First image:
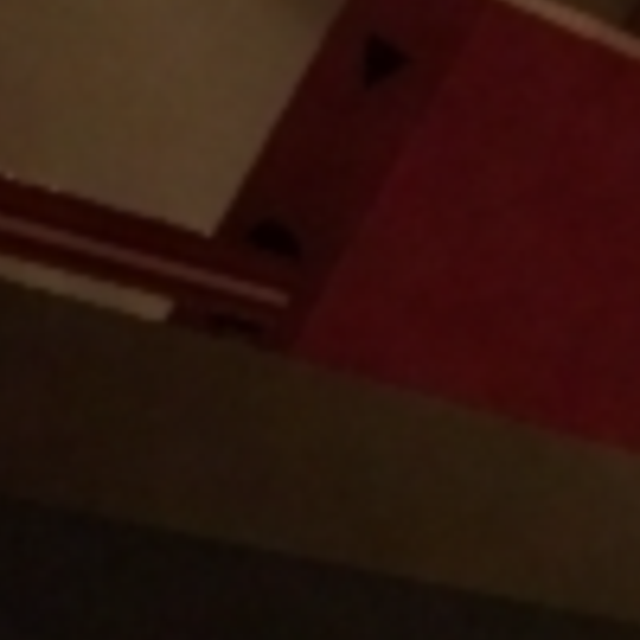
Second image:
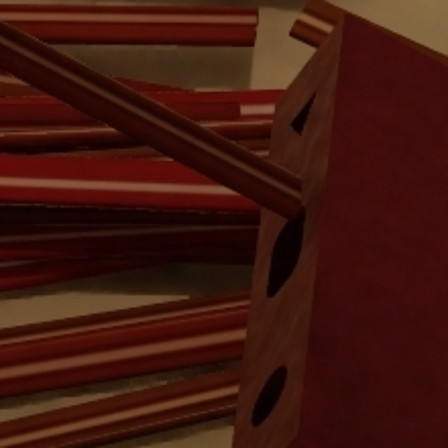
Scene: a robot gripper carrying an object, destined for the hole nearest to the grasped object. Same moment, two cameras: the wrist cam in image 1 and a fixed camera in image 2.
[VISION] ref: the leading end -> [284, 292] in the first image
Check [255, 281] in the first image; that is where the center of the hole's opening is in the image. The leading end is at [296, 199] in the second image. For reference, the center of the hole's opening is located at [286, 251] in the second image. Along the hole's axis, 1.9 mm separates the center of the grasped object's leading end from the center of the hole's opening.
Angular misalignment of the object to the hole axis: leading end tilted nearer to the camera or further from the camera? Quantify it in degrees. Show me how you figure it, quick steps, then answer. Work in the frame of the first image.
Leading end at [284, 292]
30 mm back along its center line: [30, 222]
If it were straight, that would be at [31, 219]
The difference has a component of 0.4 px nearer to the camera
At about 9.1 px/mm, that's 0.4 / 9.1 = 0.0 mm
Its rear end leans asin(0.0 / 30) = 0° that way
Answer: 0°

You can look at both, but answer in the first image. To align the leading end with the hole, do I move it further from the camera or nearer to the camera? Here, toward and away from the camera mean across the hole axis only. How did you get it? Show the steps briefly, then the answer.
The first image: leading end at [284, 292], hole at [255, 281]
The second image: leading end at [296, 199], hole at [286, 251]
Let g be the gap along the axis, d the offset away from the first image's camera, and s the offset downward in the first image
s ≈ 0.3 mm
In the first image it looks -2.6 mm out along the axis: 0.66 g + 0.75 d = -2.6
In the second image it looks 1.4 mm out along the axis: 0.96 g + 0.07 d - 0.26 s = 1.4
Solving: g = 1.9 mm, d = -5.2 mm
Answer: further
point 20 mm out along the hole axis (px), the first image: [94, 234]
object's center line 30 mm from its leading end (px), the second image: [25, 57]
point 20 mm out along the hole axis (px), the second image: [106, 158]
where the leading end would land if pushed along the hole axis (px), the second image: [314, 208]
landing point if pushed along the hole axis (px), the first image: [299, 297]
